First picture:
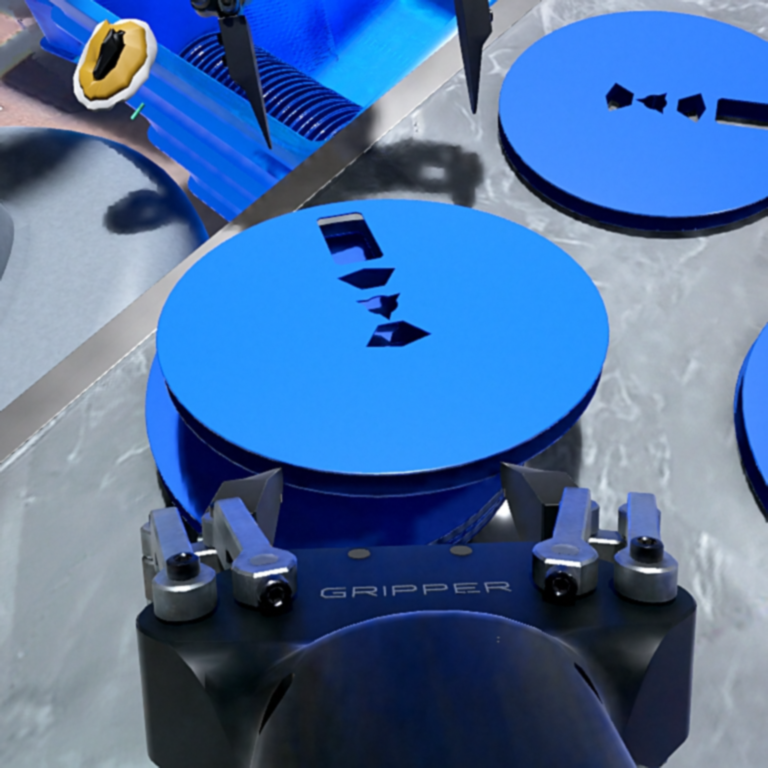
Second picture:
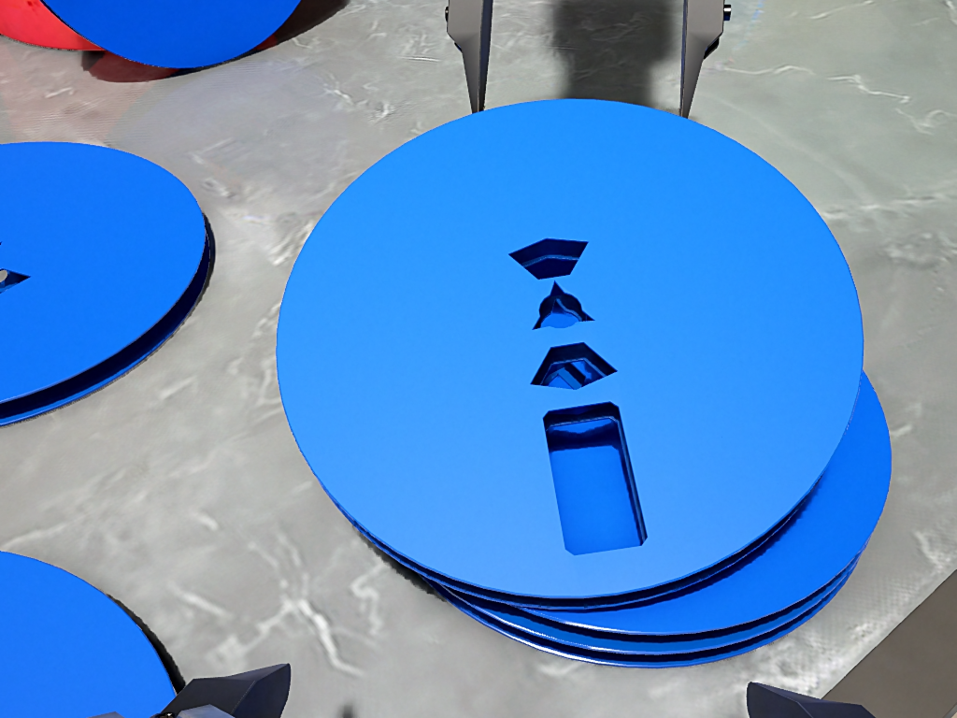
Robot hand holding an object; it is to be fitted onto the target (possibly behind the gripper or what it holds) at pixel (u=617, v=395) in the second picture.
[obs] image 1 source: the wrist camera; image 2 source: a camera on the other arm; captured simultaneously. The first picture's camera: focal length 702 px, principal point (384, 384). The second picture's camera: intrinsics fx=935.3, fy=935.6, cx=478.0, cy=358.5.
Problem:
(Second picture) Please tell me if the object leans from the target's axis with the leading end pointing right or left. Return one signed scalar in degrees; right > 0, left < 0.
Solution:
3

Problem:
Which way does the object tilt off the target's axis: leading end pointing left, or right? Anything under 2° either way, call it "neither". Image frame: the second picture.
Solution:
right

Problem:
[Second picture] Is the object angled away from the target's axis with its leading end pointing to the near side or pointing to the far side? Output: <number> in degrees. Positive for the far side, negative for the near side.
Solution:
17

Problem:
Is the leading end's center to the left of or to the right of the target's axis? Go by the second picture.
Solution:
left
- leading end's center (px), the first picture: (382, 327)
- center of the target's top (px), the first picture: (340, 369)
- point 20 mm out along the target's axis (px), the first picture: (334, 345)
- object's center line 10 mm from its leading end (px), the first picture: (381, 307)
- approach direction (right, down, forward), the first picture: [0.08, 0.51, 0.86]
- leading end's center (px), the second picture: (561, 329)
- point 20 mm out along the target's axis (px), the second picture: (625, 352)
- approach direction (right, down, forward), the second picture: [-0.02, 0.72, 0.69]
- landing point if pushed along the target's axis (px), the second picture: (554, 390)
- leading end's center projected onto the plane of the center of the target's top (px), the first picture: (387, 363)

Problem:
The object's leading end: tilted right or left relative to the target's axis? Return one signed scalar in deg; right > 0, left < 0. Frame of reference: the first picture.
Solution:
-6

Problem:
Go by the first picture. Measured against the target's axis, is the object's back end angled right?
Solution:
yes
